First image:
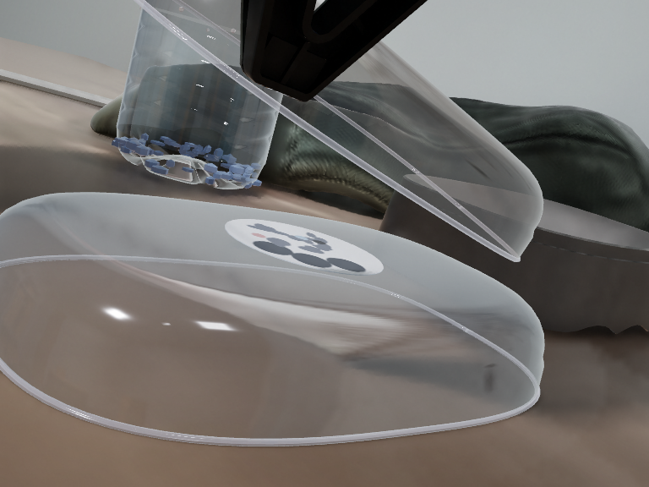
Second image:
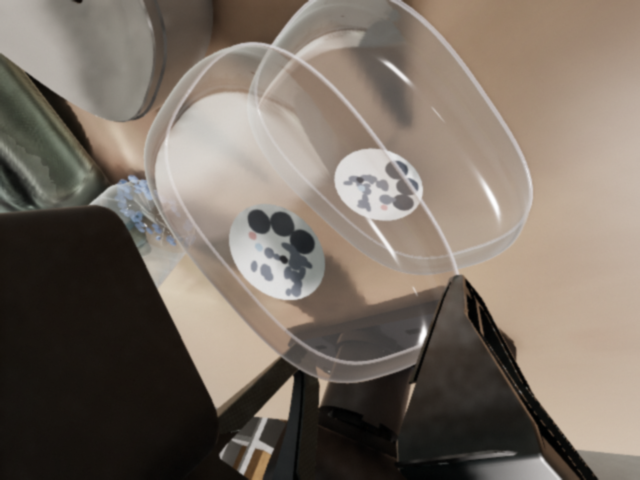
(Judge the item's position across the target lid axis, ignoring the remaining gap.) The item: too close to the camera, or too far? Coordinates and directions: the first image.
Too far
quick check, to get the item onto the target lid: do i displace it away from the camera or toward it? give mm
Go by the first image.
toward the camera, 24.7 mm
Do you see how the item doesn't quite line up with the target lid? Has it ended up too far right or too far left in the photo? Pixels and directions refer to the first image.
It's ended up too far left.
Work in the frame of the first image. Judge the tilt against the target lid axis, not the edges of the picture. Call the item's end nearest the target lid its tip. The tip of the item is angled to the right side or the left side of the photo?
It is angled to the left side.
